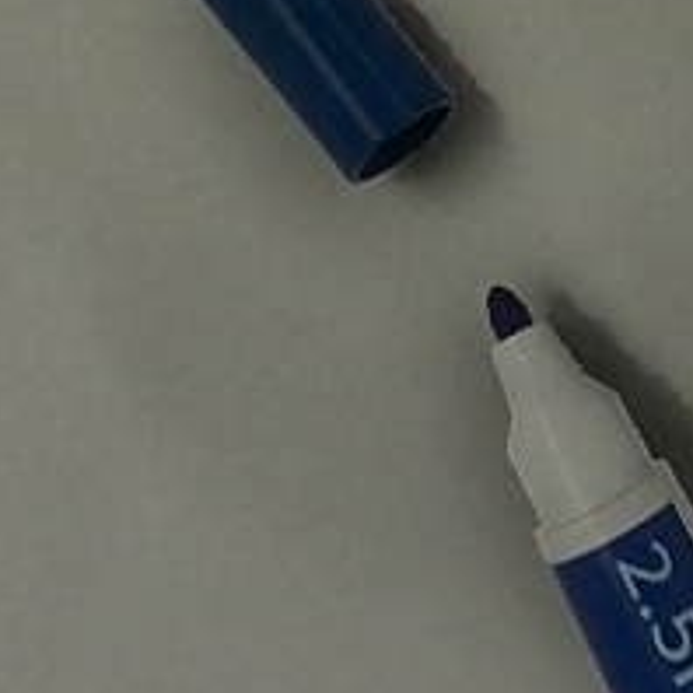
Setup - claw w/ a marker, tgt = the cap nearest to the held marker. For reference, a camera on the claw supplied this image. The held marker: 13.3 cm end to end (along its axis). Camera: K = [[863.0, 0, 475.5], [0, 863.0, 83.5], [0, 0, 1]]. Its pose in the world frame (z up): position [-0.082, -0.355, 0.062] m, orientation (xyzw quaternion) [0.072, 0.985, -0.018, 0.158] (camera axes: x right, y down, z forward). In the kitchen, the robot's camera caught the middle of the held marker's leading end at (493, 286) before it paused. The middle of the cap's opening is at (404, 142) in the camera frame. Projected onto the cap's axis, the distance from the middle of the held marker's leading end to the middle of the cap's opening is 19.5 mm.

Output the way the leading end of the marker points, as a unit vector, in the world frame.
[0.41, -0.90, -0.17]

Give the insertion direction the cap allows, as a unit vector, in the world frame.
[0.54, -0.84, 0.00]

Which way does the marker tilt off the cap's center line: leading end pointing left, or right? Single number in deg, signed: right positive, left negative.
11

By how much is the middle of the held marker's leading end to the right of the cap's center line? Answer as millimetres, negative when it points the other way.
-2.3

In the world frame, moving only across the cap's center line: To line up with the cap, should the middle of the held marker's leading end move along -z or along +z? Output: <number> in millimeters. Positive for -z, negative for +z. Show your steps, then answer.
Move right ≈ 2.3 mm, along [-0.79, -0.51, -0.35]
Move to the far side ≈ 0.5 mm, along [0.29, 0.19, -0.94]
z: 2.3 × -0.35 + 0.5 × -0.94 = -1.3 mm
Answer: 1.3

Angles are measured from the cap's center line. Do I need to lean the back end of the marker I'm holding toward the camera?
No.

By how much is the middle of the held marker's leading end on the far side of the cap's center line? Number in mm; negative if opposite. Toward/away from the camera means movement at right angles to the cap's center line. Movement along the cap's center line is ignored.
-0.5

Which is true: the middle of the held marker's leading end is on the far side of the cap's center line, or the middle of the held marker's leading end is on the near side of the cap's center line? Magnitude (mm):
near side, 0.5 mm
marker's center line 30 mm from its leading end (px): (629, 553)
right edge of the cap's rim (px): (450, 106)
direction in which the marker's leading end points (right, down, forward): [-0.45, -0.83, 0.34]
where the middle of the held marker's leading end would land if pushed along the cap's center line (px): (389, 154)
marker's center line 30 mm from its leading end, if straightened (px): (672, 513)
